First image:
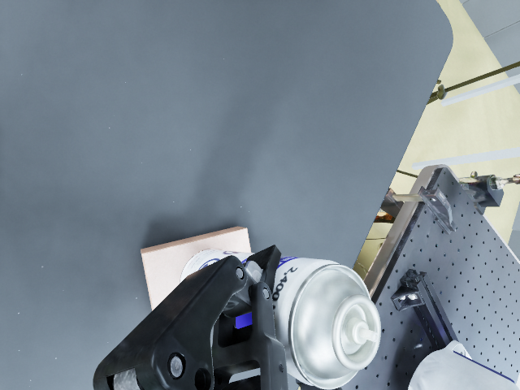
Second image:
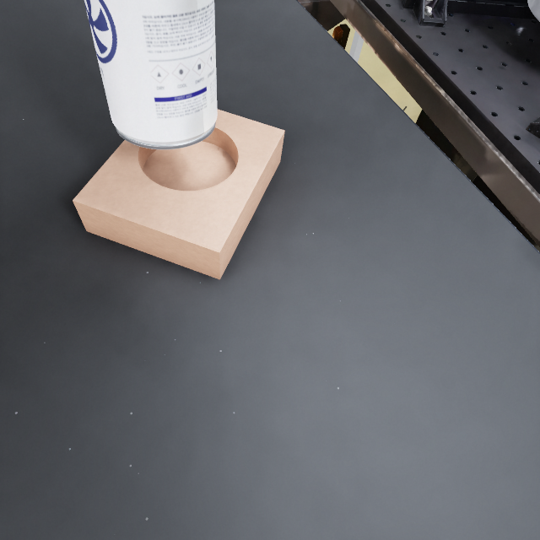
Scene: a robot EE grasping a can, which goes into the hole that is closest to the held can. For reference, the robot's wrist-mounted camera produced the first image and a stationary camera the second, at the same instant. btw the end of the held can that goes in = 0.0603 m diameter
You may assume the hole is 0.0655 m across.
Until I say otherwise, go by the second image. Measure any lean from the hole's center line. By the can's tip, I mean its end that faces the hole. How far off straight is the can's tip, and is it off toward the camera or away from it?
9°, toward the camera
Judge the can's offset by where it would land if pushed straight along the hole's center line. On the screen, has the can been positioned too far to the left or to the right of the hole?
It has been positioned too far to the left.
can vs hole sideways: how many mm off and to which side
11.6 mm, left
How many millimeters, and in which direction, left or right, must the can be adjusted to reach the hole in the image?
11.6 mm, right
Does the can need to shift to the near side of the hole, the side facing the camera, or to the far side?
far
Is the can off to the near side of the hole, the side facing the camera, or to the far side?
near
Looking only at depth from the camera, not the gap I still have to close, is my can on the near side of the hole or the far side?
It's on the near side.
